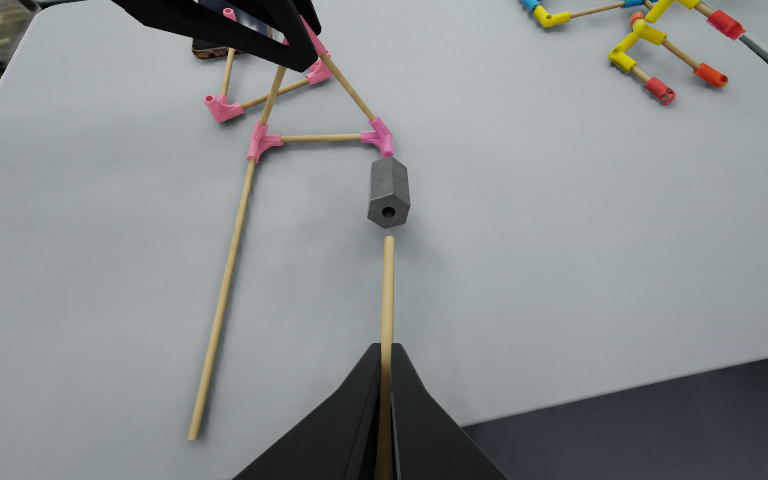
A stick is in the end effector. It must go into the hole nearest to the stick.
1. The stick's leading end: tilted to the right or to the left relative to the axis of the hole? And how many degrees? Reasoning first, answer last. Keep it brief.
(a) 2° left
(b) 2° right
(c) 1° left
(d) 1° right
Leading end at (389, 239)
50 mm back along its center line: (387, 331)
If it were straight, that would be at (391, 331)
The difference has a component of 4.6 px to the left
At about 2.73 px/mm, that's 4.6 / 2.73 = 1.7 mm
Its rear end leans asin(1.7 / 50) = 2° that way, so its leading end points to the right
So: b
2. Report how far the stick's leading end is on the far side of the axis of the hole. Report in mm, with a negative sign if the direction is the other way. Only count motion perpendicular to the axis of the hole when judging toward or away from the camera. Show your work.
Leading end at (389, 239), hole at (388, 212)
Gap along the axis ≈ 16.5 mm
Pushed straight in, it lands at (389, 217)
Its miss has a component of 4.8 px further from the camera
Scale that way ≈ 1.55 px/mm
Offset = 4.8 / 1.55 = 3.1 mm
So: +3.1
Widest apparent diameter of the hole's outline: 14 px
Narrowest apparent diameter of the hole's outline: 11 px
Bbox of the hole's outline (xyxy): [381, 206, 395, 217]
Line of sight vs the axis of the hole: 38°
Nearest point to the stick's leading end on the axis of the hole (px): (389, 234)
